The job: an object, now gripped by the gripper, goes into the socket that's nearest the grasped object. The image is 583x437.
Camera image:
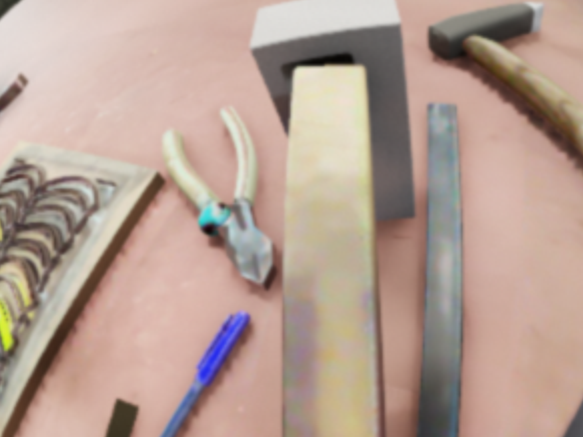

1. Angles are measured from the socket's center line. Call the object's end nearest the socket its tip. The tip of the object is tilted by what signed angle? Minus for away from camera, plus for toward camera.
+4°

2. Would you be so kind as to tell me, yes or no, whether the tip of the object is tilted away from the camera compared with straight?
No

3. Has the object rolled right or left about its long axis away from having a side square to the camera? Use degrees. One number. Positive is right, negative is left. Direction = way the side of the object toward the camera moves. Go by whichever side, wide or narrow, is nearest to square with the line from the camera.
-1

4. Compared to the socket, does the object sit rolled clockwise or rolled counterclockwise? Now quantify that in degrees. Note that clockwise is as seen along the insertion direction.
10 deg clockwise

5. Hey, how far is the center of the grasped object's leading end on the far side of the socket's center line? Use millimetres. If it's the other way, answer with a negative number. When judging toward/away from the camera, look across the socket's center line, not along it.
-4.0

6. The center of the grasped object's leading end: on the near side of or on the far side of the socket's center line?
near side
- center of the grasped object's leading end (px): (330,101)
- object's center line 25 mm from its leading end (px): (331,148)
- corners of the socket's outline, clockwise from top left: (279,64), (351,52), (366,127), (305,136)
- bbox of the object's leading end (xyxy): [293, 63, 365, 135]
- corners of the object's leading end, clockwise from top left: (293,65), (365,63), (361,134), (302,135)
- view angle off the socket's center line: 39 deg
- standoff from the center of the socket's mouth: 7.7 mm
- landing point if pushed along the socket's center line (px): (330,90)
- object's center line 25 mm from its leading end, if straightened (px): (331,145)
